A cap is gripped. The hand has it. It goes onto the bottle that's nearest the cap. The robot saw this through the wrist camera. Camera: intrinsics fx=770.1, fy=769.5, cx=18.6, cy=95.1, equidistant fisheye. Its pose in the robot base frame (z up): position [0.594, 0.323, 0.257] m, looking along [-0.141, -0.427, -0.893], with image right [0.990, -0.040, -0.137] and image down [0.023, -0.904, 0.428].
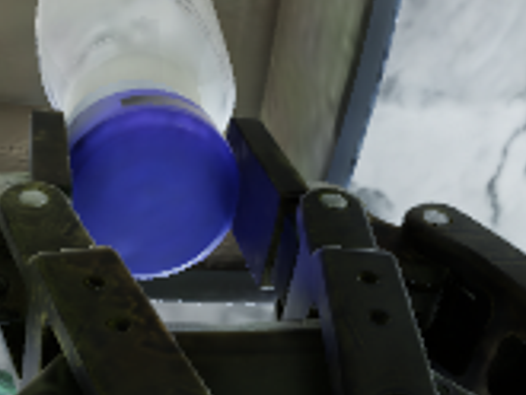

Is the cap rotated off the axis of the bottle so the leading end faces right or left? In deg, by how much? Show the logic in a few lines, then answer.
Leading end at [139, 169]
10 mm back along its center line: [145, 188]
If it were straight, that would be at [139, 192]
The difference has a component of 6.4 px right
At about 4.64 px/mm, that's 6.4 / 4.64 = 1.4 mm
Its tail end leans asin(1.4 / 10) = 8° that way, so its leading end points left
=> Left, 8°
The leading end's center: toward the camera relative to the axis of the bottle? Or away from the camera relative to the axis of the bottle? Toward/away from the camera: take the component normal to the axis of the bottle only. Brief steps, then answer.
Leading end at [139, 169], bottle at [135, 145]
Gap along the axis ≈ 16.3 mm
Pushed straight on, it lands at [139, 134]
Its miss has a component of 10.5 px toward the camera
Scale that way ≈ 3.57 px/mm
Offset = 10.5 / 3.57 = 2.9 mm
=> Toward
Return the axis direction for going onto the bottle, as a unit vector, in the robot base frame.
[0.00, 0.00, -1.00]
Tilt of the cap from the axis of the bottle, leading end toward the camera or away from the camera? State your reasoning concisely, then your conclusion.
Leading end at [139, 169]
10 mm back along its center line: [145, 188]
If it were straight, that would be at [139, 192]
The difference has a component of 4.3 px toward the camera
At about 3.92 px/mm, that's 4.3 / 3.92 = 1.1 mm
Its tail end leans asin(1.1 / 10) = 6° that way, so its leading end points away from the camera
=> Away
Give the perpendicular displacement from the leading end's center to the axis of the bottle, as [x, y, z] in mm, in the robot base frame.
[-0.9, -3.0, 0.0]
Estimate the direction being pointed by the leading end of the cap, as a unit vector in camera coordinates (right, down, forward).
[0.01, -0.32, 0.95]
